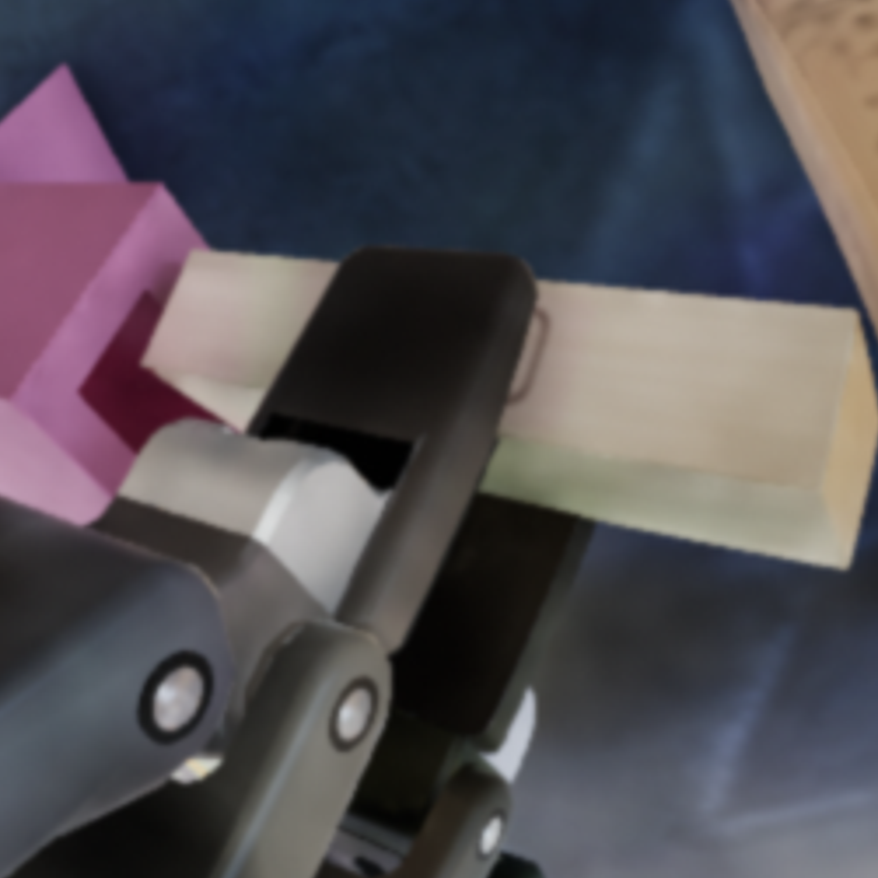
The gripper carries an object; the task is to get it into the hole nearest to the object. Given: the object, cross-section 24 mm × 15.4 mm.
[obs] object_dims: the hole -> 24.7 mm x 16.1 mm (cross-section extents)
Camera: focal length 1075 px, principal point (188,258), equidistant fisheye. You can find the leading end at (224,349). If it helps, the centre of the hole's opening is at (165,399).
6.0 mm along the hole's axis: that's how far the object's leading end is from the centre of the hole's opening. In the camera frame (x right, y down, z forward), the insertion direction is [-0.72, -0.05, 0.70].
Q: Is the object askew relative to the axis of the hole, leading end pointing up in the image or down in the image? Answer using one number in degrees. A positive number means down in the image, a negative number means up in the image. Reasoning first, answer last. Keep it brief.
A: Leading end at (224,349)
50 mm back along its center line: (599,412)
If it were straight, that would be at (606,401)
The difference has a component of 11.7 px down in the image
At about 10.42 px/mm, that's 11.7 / 10.42 = 1.1 mm
Its rear end leans asin(1.1 / 50) = 1° that way, so its leading end points up in the image
Answer: -1
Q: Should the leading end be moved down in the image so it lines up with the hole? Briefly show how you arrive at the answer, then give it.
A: Leading end at (224,349), hole at (165,399)
Gap along the axis ≈ 6.0 mm
Pushed straight in, it lands at (190,344)
Its miss has a component of 58.5 px up in the image
Scale that way ≈ 7.89 px/mm
Offset = 58.5 / 7.89 = 7.4 mm
Answer: yes
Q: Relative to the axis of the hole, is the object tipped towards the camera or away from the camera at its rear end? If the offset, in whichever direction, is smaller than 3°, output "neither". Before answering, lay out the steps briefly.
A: If it were straight, the object would be seen about 48° from end-on
It's seen about 47° from end-on
Its rear end leans 48 - 47 = 1° towards the camera, so its leading end points away from the camera
Answer: neither
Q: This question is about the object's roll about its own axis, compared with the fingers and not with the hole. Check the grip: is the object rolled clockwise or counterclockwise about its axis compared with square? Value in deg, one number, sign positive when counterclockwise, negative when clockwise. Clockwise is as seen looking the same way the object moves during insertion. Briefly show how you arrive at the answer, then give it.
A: Across its leading end, its midline runs from (200,406) to (248,294)
Square in the fingers, that would run from (193,399) to (254,301)
So it's rolled about 12° counterclockwise
Answer: 12
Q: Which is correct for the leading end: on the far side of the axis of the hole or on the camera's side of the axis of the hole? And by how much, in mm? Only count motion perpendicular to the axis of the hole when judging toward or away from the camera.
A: 2.7 mm to the far side
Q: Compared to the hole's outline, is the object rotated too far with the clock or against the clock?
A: against
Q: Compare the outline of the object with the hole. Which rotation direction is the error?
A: Counterclockwise
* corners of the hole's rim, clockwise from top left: (146,287), (241,405), (183,503), (76,392)
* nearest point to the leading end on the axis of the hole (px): (199,406)
